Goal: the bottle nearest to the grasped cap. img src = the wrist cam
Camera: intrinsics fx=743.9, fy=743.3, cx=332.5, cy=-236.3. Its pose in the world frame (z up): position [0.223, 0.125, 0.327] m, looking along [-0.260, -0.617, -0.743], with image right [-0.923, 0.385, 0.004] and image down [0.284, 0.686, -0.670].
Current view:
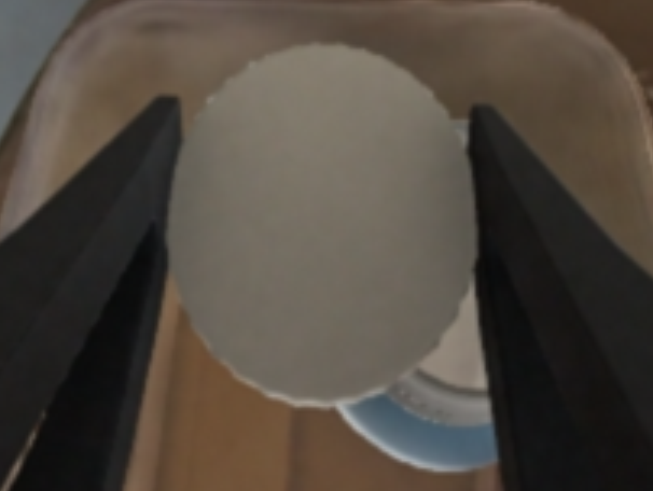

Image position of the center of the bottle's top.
(467, 245)

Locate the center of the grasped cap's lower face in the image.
(323, 219)

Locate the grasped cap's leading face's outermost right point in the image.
(465, 219)

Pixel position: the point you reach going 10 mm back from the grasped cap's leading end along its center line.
(322, 203)

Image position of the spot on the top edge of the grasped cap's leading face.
(324, 74)

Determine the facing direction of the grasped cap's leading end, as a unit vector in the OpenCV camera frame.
[-0.01, 0.67, 0.74]

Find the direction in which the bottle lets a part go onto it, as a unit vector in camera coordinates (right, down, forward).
[0.00, 0.67, 0.74]

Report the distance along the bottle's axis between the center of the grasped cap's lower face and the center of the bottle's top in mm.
Can't tell exactly when looking along the axis: probably 0 to 9 mm. A side view would help.

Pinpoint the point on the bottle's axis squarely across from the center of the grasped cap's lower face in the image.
(469, 242)

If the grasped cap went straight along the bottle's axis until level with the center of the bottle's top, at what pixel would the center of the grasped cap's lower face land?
(323, 223)

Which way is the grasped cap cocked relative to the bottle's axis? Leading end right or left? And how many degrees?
0°

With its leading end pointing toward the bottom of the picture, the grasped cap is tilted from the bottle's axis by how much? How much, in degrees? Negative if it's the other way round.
0

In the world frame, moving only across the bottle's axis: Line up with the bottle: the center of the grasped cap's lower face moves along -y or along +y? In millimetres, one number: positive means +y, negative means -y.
10.5

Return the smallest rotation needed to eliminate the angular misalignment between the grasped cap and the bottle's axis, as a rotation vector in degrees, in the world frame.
[0, 0, 0]

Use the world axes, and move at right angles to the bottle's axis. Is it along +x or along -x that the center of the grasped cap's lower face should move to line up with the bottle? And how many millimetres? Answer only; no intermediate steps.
18.0 mm -x

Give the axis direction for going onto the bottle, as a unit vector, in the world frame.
[0.00, 0.00, -1.00]

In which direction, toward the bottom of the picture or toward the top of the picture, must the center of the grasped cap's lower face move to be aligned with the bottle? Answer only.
Down

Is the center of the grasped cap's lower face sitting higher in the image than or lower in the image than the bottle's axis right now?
Higher
